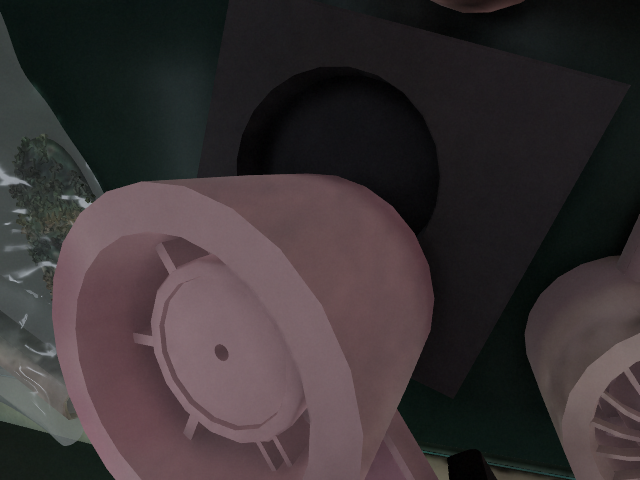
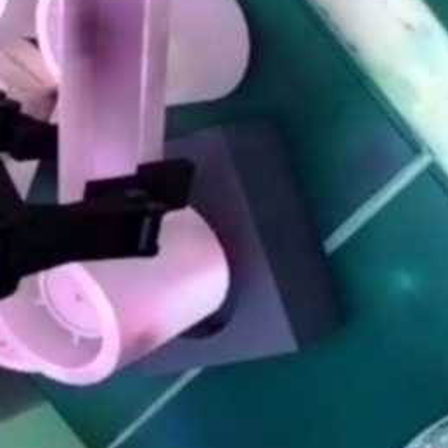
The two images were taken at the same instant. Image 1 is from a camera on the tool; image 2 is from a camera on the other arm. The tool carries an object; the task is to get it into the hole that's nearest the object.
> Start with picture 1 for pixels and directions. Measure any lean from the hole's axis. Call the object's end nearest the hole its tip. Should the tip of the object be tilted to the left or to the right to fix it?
The tip should be tilted to the left.
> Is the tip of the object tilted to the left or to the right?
The tip is tilted to the right.
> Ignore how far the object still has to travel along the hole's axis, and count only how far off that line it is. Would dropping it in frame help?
No
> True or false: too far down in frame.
True
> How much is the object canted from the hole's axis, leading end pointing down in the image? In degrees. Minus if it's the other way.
3
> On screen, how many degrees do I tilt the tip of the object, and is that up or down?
3°, up
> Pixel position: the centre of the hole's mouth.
(328, 181)
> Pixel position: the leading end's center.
(316, 289)
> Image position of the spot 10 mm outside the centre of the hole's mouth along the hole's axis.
(316, 185)
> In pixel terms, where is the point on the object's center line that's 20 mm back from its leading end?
(274, 317)
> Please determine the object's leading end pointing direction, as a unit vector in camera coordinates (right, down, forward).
[0.45, -0.19, 0.88]
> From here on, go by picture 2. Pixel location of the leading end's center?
(166, 255)
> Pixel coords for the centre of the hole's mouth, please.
(180, 274)
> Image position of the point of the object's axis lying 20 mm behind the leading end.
(121, 277)
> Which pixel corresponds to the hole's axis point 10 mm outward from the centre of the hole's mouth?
(159, 282)
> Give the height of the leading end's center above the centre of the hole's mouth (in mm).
21
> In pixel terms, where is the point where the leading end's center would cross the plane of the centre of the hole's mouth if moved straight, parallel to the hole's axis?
(209, 241)
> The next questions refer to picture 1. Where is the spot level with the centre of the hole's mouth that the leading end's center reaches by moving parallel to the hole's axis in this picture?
(340, 264)
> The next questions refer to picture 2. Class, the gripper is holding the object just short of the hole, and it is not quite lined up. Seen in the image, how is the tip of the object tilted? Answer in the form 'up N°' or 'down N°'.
up 7°
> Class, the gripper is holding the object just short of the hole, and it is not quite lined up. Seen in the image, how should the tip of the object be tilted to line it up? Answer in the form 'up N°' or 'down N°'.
down 7°
